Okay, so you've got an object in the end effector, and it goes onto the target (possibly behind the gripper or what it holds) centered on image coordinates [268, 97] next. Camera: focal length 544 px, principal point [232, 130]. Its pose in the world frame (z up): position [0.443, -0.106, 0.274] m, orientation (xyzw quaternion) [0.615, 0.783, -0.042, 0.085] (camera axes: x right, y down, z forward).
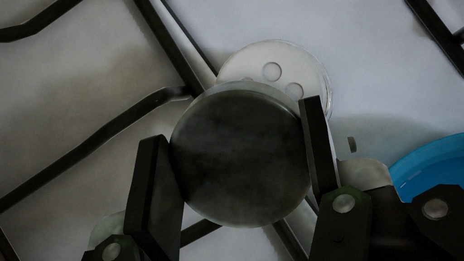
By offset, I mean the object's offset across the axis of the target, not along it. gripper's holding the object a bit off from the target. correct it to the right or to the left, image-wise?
to the right
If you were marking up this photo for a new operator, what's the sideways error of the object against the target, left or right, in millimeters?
Left, 6.6 mm
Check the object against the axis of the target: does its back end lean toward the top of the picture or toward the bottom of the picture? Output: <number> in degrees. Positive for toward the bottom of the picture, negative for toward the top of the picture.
+16
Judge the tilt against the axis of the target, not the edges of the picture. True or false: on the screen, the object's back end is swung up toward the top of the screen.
False
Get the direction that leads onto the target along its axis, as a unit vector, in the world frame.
[0.00, 0.00, -1.00]
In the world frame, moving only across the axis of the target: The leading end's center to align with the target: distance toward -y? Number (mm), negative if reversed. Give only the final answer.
-2.6
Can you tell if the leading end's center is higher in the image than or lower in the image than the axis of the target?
Lower
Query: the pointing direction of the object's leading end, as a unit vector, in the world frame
[-0.25, -0.13, -0.96]
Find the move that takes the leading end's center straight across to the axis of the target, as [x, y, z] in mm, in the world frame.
[-17.5, 2.6, 0.0]
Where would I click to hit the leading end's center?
[244, 147]
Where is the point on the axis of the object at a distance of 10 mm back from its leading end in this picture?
[241, 158]
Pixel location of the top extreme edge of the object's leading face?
[242, 79]
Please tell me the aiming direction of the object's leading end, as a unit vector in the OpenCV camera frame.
[0.11, -0.31, 0.94]
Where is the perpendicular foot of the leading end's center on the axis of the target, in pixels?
[264, 96]
